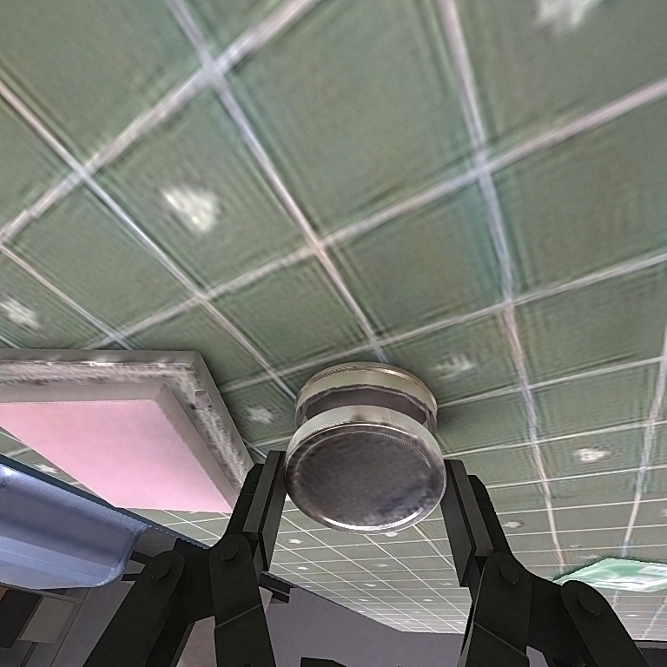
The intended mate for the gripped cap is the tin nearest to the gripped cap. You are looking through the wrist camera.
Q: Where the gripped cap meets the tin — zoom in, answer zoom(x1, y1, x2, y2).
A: zoom(240, 340, 520, 620)
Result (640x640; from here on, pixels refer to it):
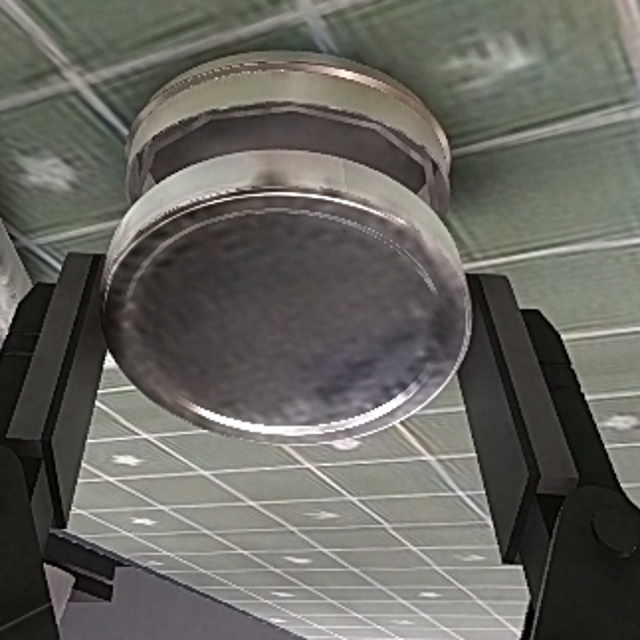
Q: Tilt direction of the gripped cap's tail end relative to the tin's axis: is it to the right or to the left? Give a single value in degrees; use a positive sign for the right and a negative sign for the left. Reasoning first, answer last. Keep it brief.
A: Leading end at [281, 290]
10 mm back along its center line: [281, 336]
If it were straight, that would be at [280, 345]
The difference has a component of 0.9 px to the right
At about 5.66 px/mm, that's 0.9 / 5.66 = 0.2 mm
Its tail end leans asin(0.2 / 10) = 1° that way, so its leading end points to the left
Answer: +1
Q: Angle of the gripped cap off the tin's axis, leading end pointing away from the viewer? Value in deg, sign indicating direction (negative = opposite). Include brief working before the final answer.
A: If it were straight, the gripped cap would be seen about 65° from end-on
It's seen about 48° from end-on
Its tail end leans 65 - 48 = 17° toward the viewer, so its leading end points away from the viewer
Answer: +17
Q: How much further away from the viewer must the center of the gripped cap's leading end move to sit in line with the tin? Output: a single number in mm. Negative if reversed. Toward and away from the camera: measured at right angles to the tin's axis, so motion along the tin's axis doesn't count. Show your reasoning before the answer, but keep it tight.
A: Leading end at [281, 290], tin at [284, 203]
Gap along the axis ≈ 15.3 mm
Pushed straight on, it lands at [281, 217]
Its miss has a component of 14.3 px away from the viewer
Scale that way ≈ 2.66 px/mm
Offset = 14.3 / 2.66 = 5.4 mm
Answer: -5.4
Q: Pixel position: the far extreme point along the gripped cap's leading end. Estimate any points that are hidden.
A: [281, 405]
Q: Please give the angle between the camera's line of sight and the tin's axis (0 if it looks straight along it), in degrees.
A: 59 deg
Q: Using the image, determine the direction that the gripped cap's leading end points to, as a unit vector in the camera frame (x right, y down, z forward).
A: [0.07, -0.44, 0.90]
